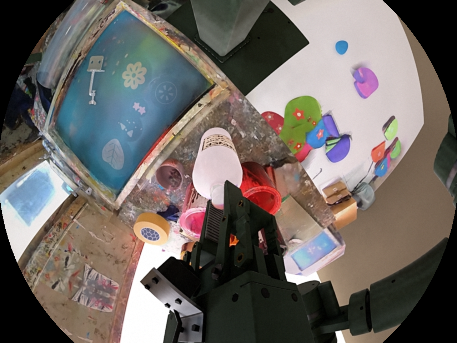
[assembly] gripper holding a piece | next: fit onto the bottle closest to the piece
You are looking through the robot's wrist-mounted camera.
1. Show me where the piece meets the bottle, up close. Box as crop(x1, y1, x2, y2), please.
crop(170, 150, 270, 250)
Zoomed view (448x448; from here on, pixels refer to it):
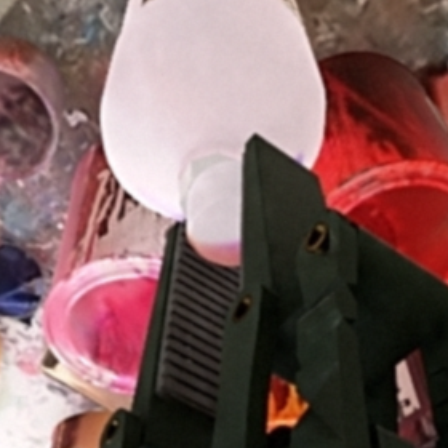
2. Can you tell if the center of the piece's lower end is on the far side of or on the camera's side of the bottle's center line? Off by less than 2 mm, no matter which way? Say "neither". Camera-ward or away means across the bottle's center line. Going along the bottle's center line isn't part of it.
Camera's side
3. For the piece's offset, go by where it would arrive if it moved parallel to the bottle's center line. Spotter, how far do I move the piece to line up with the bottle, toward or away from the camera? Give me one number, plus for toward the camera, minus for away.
-6.1 mm
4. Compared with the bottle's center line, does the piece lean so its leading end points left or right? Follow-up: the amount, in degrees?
Right, 2°
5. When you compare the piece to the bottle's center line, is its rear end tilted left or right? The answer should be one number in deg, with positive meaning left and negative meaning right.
+2
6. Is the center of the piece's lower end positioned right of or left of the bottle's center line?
Right
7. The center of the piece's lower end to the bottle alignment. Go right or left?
Left
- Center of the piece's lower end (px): (235, 199)
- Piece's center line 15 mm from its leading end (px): (236, 230)
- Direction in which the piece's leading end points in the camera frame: [-0.06, -0.44, 0.90]
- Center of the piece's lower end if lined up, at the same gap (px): (217, 217)
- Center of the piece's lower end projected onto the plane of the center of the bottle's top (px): (234, 187)
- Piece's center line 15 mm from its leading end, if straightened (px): (238, 231)
